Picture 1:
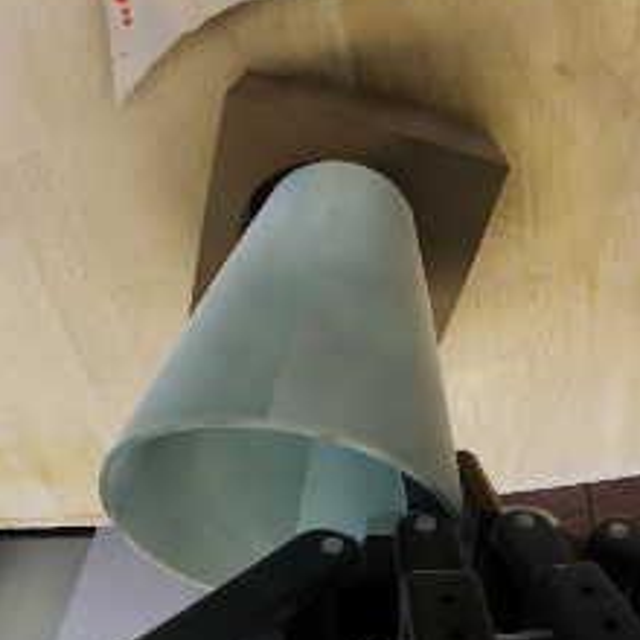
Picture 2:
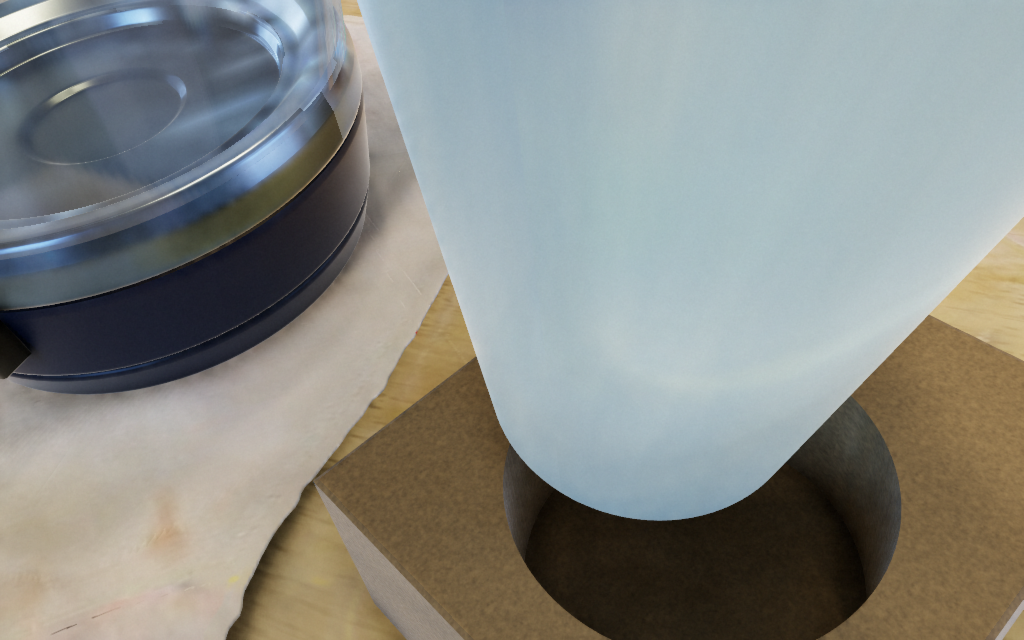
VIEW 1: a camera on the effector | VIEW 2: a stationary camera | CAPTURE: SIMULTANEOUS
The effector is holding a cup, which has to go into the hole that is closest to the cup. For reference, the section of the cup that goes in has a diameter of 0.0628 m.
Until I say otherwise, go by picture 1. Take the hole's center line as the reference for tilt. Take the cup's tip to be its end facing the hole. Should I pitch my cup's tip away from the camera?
Yes.
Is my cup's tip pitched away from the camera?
No.
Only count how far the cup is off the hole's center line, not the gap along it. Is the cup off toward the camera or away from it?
toward
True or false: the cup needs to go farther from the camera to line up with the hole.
True
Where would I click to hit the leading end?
[339, 225]
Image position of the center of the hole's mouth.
[322, 242]
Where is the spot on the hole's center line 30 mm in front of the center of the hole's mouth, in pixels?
[317, 279]
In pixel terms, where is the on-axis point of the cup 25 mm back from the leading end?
[330, 266]
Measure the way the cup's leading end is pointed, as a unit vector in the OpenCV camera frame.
[0.13, -0.73, 0.67]
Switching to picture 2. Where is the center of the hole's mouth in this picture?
[694, 472]
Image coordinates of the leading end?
[644, 376]
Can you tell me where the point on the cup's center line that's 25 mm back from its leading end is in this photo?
[662, 289]
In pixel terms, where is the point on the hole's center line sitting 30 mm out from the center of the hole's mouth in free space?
[699, 358]
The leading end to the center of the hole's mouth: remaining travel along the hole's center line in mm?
12 mm
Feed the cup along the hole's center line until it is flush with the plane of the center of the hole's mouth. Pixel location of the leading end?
[645, 417]
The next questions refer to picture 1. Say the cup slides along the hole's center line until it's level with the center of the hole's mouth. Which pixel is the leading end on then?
[340, 212]
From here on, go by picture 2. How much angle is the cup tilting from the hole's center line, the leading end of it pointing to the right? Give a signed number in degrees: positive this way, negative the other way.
-7.1
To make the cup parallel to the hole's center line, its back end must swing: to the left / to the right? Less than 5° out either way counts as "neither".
left
